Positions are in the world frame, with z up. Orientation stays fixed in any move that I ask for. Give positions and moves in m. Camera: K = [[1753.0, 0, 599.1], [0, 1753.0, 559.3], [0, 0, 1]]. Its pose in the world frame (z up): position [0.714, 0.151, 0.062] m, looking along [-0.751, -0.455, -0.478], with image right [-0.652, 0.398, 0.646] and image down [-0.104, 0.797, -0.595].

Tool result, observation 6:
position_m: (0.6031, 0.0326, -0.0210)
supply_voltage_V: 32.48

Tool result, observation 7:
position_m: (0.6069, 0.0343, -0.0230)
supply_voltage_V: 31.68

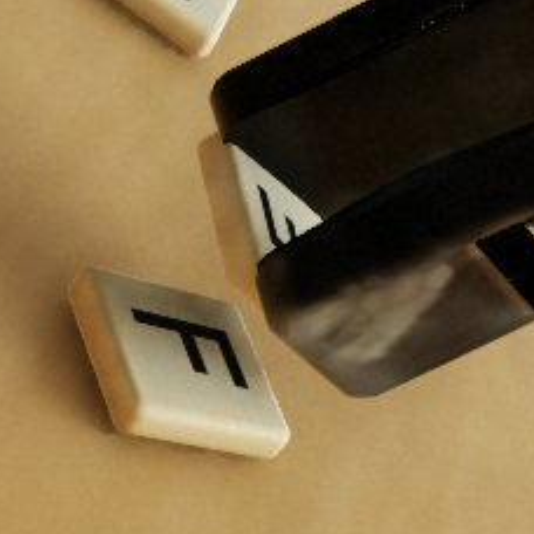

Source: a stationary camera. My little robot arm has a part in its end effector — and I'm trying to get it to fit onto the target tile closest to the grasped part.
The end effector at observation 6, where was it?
(0.6031, 0.0326, -0.0210)

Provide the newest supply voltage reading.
31.68 V
